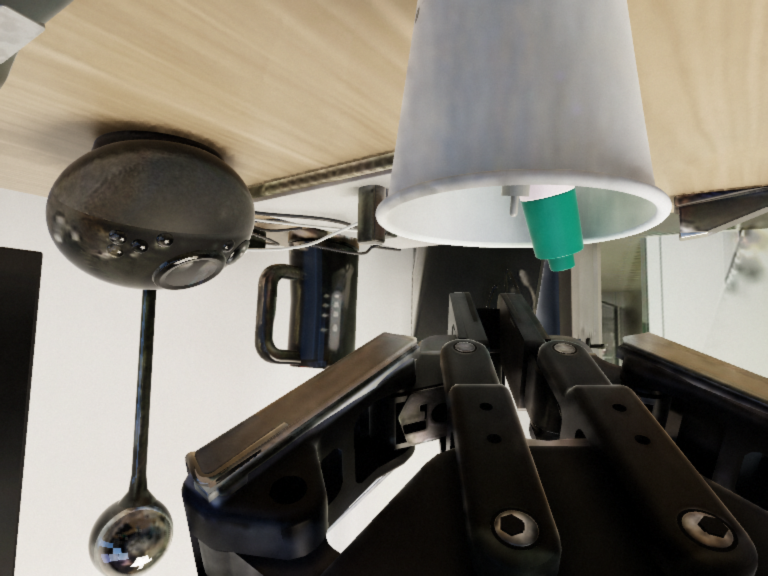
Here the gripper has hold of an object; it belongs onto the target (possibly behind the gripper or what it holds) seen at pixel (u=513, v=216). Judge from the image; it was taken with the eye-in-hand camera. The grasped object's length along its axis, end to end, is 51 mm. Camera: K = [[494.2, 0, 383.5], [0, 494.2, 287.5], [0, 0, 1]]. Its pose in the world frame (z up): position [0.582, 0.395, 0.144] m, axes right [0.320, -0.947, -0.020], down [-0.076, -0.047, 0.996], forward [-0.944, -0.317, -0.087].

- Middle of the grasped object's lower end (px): [482, 309]
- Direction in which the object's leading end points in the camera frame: [0.01, -1.00, 0.10]
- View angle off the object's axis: 87°
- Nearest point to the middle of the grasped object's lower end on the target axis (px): [513, 309]
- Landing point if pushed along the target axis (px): [483, 218]

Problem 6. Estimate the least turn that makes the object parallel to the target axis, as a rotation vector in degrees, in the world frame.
[-1, -1, 0]

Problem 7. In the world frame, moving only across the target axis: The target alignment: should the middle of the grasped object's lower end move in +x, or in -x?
+x

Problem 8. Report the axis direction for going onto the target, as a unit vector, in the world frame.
[0.00, 0.00, -1.00]

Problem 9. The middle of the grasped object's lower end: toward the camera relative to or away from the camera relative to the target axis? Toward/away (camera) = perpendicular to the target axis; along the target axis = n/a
Away

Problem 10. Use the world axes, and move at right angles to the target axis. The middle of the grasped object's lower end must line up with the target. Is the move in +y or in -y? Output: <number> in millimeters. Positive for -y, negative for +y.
+7.1

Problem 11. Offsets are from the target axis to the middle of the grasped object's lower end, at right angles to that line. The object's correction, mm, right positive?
9.9 mm

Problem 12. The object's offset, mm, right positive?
-9.9 mm
